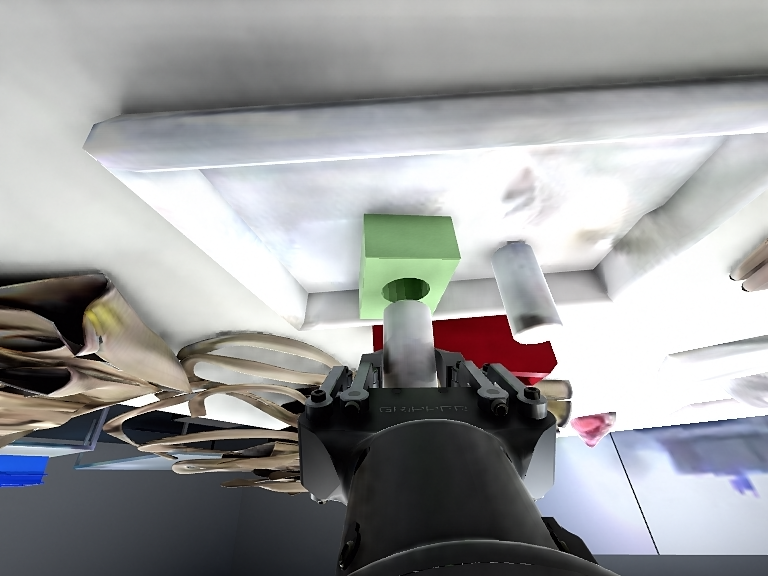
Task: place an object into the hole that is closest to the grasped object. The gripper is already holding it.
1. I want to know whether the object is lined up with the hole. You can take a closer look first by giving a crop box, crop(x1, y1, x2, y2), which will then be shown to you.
crop(310, 260, 490, 440)
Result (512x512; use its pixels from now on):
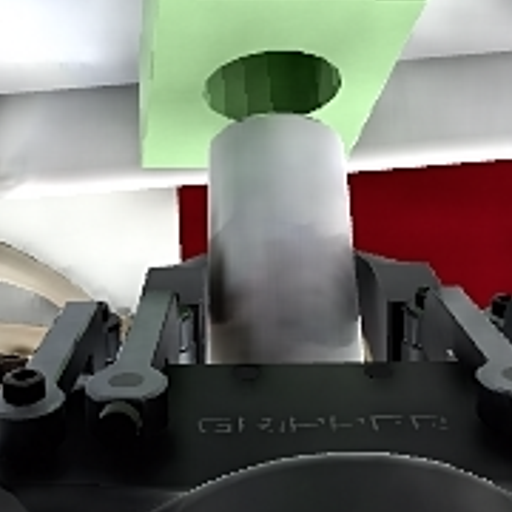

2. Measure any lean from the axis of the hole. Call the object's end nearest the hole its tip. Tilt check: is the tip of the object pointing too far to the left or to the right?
right

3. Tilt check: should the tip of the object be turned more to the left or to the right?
left

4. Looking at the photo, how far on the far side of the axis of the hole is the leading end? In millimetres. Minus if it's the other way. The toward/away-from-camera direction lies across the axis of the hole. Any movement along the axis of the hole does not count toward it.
1.8

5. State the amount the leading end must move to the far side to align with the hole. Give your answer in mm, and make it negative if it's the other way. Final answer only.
-1.8

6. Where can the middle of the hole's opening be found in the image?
(272, 89)

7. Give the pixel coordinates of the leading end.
(275, 141)

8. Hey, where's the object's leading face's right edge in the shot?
(340, 137)

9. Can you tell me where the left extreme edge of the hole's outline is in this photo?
(202, 96)

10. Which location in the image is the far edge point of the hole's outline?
(275, 122)

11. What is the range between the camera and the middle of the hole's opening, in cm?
24.8 cm

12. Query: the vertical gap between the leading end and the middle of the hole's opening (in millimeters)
15.3 mm

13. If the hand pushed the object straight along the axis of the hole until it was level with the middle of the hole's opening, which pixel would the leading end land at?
(269, 92)

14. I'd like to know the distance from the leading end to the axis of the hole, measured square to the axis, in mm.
2.0 mm
